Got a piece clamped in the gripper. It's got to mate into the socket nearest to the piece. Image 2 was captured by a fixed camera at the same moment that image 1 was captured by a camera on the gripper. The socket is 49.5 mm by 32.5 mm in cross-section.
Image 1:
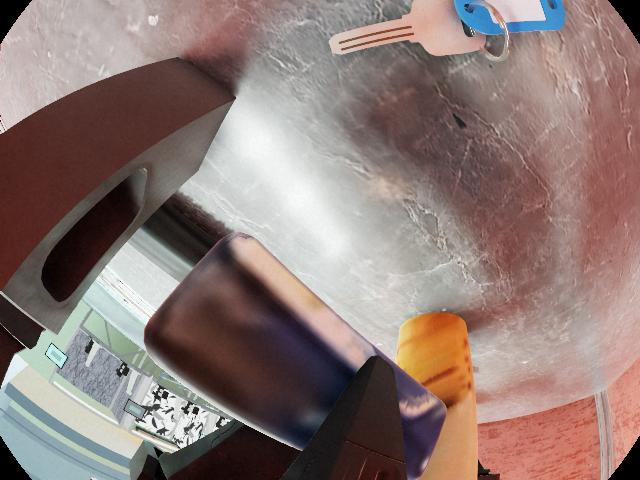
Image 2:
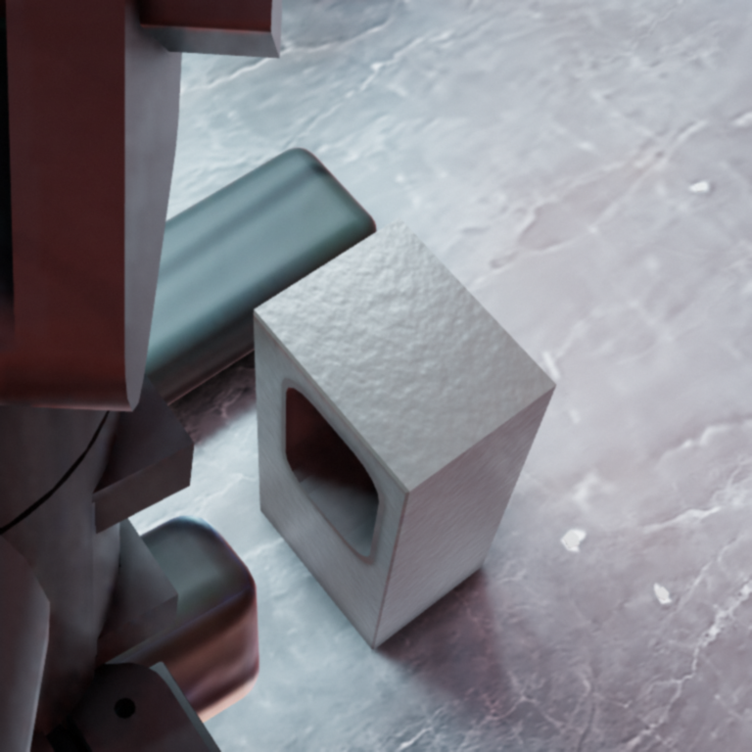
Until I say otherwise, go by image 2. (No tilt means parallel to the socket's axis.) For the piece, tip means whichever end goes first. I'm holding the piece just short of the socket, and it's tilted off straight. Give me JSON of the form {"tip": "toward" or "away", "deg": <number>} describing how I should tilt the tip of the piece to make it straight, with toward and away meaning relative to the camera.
{"tip": "toward", "deg": 7}
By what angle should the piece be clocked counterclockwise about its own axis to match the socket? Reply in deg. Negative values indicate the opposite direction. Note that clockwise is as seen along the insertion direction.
-13
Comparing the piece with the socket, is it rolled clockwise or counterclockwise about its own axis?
Counterclockwise
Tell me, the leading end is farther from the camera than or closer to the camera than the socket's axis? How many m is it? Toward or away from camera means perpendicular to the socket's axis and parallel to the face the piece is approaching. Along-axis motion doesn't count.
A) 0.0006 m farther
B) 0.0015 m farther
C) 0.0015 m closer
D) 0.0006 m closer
D
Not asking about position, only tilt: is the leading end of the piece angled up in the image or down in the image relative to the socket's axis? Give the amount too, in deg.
Down, 6°
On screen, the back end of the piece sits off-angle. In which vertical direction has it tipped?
Up
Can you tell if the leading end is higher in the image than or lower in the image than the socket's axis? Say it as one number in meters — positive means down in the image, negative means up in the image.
0.0094
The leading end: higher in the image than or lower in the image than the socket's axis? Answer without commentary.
Lower
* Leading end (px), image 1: (183,280)
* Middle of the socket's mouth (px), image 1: (98,234)
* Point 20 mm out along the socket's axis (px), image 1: (143,272)
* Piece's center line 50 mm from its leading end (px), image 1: (306,379)
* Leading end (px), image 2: (237,593)
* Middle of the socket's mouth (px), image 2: (329,475)
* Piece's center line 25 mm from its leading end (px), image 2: (135,652)
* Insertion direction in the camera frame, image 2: [0.78, -0.53, 0.34]
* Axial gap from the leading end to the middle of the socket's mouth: 0.0322 m
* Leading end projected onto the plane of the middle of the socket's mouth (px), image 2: (353,509)
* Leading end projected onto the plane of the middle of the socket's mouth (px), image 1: (101,214)
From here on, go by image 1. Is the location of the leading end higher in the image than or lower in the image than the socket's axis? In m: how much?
Higher, 0.0053 m
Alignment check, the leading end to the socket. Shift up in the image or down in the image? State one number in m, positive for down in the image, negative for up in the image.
0.0053
